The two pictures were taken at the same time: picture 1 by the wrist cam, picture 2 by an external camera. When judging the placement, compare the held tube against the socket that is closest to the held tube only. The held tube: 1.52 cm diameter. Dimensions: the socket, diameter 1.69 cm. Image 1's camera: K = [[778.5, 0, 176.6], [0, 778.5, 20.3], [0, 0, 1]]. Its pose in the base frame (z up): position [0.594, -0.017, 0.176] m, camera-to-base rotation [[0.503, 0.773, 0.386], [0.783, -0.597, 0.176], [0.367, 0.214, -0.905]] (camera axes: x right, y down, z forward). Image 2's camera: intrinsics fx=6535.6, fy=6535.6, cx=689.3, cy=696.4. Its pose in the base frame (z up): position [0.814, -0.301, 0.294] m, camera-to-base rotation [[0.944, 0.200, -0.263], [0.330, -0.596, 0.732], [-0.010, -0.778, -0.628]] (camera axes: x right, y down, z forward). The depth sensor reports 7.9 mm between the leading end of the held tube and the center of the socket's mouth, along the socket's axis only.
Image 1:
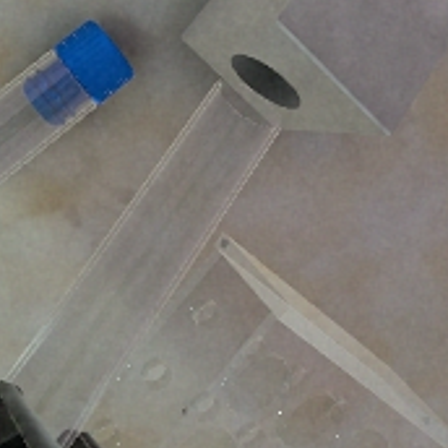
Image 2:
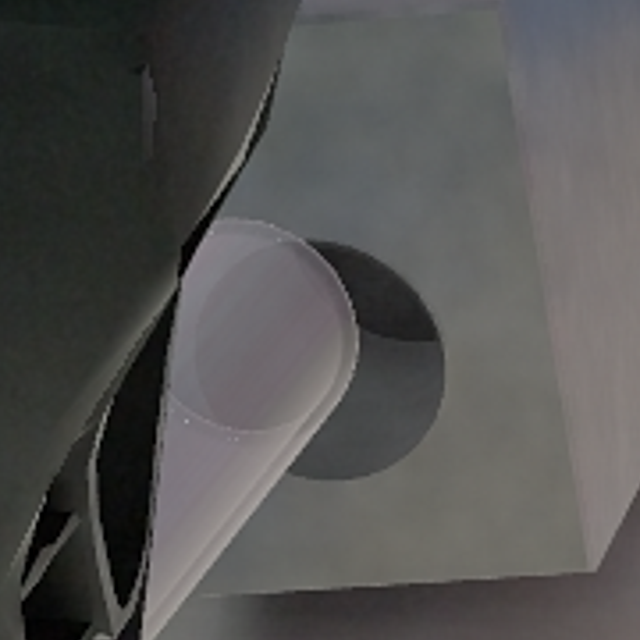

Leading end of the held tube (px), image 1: (248, 105)
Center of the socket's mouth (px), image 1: (265, 81)
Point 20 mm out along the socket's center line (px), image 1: (208, 160)
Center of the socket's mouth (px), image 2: (319, 361)
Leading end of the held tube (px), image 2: (243, 331)
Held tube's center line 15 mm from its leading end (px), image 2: (181, 405)
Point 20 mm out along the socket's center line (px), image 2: (244, 477)
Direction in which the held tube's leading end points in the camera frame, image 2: [0.19, -0.36, 0.91]
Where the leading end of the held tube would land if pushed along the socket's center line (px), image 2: (273, 287)
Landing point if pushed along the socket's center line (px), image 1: (271, 74)
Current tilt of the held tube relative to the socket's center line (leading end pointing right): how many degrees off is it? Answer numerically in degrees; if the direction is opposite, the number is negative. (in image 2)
0
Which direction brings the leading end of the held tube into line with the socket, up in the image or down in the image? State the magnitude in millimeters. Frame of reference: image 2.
Down, 5 mm
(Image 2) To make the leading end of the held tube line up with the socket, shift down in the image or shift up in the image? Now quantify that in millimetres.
Down, 5 mm
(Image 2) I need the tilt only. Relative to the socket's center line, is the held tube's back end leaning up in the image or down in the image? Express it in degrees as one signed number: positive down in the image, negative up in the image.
-3
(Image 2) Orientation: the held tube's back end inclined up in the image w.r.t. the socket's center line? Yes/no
Yes
